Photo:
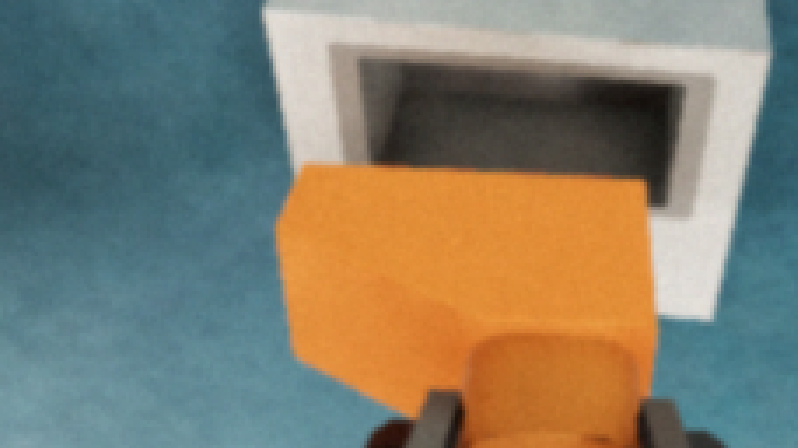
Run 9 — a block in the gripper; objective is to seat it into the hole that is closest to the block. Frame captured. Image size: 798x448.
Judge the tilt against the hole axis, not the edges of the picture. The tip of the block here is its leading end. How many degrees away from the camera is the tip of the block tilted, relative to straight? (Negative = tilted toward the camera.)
7.6°
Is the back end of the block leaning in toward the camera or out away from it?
toward
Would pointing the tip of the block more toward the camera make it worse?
No
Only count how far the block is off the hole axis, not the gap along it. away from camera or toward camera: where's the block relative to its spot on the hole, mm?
away from camera, 2.9 mm
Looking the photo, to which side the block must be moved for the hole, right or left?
Right
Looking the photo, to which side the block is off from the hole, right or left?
Left
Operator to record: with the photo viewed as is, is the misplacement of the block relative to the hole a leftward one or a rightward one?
Leftward
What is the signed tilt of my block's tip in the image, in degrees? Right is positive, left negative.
-2.6°
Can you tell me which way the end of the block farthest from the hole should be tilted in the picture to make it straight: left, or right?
Left
